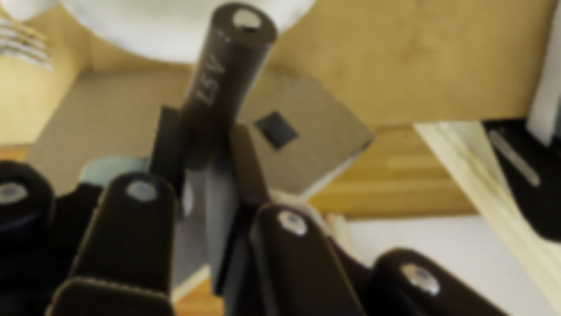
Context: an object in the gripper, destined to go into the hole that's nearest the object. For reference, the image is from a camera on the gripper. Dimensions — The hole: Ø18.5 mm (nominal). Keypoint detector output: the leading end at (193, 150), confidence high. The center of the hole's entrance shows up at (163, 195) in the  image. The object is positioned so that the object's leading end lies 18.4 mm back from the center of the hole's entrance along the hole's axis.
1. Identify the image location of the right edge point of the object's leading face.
(216, 159)

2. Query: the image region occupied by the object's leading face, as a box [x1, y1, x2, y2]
[169, 128, 217, 173]

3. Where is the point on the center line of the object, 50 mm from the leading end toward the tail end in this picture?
(246, 21)

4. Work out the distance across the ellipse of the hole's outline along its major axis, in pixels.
61 px

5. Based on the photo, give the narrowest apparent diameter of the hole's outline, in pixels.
59 px

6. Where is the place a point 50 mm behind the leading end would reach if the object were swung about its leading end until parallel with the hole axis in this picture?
(240, 20)

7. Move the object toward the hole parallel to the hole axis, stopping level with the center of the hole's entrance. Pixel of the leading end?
(182, 180)

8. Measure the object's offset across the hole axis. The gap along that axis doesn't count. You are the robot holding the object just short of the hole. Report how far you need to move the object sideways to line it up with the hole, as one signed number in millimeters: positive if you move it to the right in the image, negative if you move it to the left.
-4.1 mm

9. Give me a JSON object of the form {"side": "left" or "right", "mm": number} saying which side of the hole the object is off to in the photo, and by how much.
{"side": "right", "mm": 4.1}

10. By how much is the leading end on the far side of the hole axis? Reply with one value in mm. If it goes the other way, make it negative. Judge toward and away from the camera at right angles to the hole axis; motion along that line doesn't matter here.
+6.8

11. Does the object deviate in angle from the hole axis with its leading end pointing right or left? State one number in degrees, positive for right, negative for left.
-1.3
